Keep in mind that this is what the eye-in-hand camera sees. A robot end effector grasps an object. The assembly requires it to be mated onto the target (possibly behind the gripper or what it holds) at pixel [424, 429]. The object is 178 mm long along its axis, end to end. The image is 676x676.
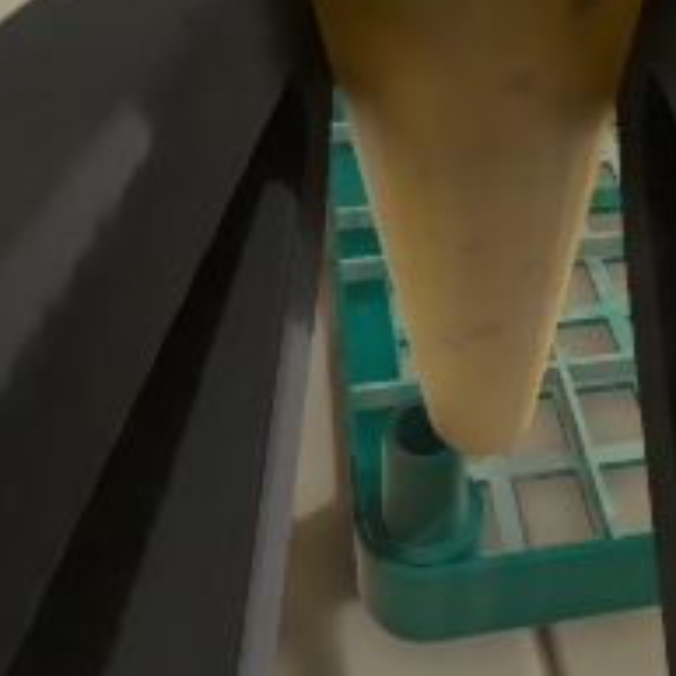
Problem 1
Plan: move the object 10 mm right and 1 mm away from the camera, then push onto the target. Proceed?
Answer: No. That move goes the wrong way. Tilt the object's rear end 33 deg away from the camera, pivoting on its bottom. Shift the object 10 mm left and 1 mm away from the camera. Then push it straight on.
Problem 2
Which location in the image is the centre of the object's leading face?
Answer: [480, 397]
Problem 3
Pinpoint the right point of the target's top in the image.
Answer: [466, 429]
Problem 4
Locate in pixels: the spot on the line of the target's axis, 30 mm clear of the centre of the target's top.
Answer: [423, 306]
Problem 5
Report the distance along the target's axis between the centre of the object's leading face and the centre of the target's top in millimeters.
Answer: 10 mm
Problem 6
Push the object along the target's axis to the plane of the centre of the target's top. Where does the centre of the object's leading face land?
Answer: [479, 435]
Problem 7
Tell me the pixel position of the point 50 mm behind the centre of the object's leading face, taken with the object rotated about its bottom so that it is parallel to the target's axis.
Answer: [486, 173]
